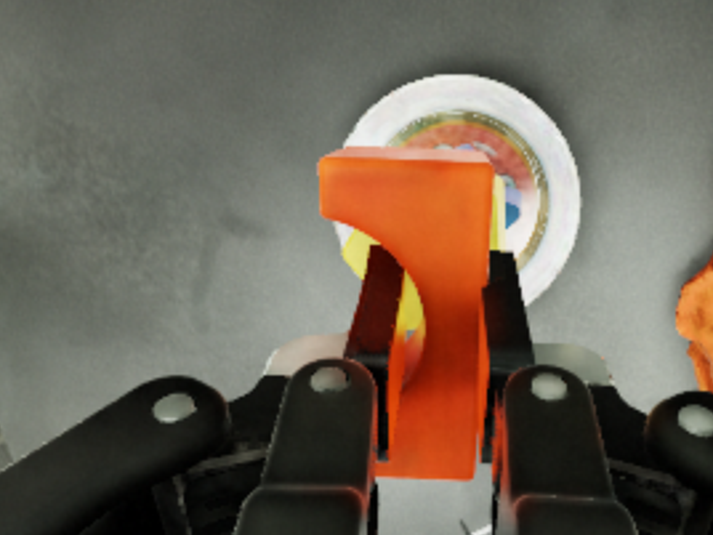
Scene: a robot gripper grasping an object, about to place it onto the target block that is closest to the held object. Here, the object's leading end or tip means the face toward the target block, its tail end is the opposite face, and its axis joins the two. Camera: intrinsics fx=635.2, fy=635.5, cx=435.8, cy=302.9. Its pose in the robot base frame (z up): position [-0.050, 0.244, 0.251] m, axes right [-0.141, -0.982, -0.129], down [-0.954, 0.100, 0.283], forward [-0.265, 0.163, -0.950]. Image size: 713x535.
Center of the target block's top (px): (424, 250)
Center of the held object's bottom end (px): (411, 287)
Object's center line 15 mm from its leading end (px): (407, 308)
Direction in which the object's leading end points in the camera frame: [0.02, -0.30, 0.95]
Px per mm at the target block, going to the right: 4.1
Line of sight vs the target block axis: 15 deg
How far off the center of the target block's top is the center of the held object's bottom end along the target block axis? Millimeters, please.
Can't tell exactly when looking along the axis: about 5 to 22 mm. A side view would help.
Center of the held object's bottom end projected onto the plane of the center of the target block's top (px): (420, 272)
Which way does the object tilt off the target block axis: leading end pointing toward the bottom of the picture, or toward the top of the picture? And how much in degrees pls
Up, 1 deg
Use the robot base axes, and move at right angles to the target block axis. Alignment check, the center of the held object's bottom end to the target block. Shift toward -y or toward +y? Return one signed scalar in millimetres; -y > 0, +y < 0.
2
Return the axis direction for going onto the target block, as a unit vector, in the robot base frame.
[0.00, 0.00, -1.00]
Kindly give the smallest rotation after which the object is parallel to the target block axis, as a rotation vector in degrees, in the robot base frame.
[-6, 2, 0]
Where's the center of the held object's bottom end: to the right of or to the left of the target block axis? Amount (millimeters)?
Left, 1 mm
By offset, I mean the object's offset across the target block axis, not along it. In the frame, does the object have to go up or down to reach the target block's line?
It has to go up in the frame.
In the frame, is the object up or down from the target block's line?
It's down from the line in the frame.
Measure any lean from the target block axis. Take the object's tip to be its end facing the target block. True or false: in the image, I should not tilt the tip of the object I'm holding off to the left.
True
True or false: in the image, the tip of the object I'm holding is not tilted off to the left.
False
